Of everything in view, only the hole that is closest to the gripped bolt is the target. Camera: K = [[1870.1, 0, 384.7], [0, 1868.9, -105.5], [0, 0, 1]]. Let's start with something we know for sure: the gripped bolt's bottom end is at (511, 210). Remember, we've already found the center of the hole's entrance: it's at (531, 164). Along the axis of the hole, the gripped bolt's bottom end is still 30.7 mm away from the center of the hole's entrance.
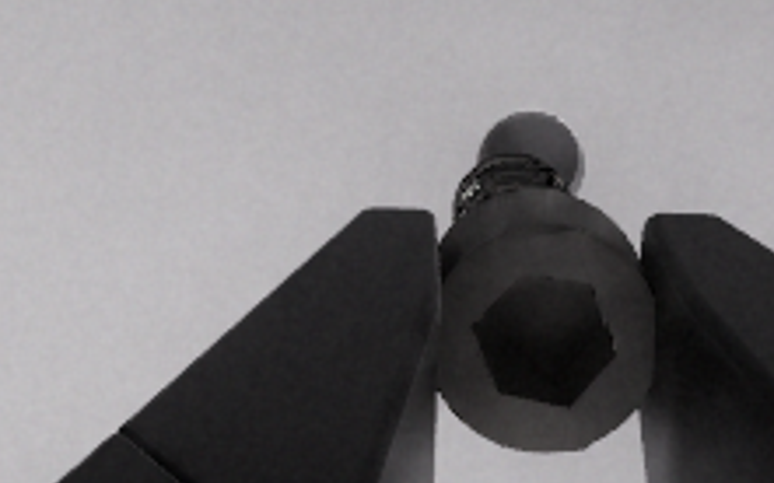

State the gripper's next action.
Tilt the gripped bolt's tail end 3° to the left and 8° toward the top of the picture, pivoting on its leading end. Shift the gripped bolt 2 mm to the right and 1 mm toward the top of the picture. Then slide it straight in.
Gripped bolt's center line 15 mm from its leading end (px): (527, 271)
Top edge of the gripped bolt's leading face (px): (511, 150)
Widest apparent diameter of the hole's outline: 106 px
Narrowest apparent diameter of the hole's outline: 104 px
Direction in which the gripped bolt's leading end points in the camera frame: [0.00, -0.08, 1.00]
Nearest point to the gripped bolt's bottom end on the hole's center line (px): (540, 197)
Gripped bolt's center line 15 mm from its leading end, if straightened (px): (514, 234)
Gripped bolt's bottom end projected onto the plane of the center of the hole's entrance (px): (507, 174)
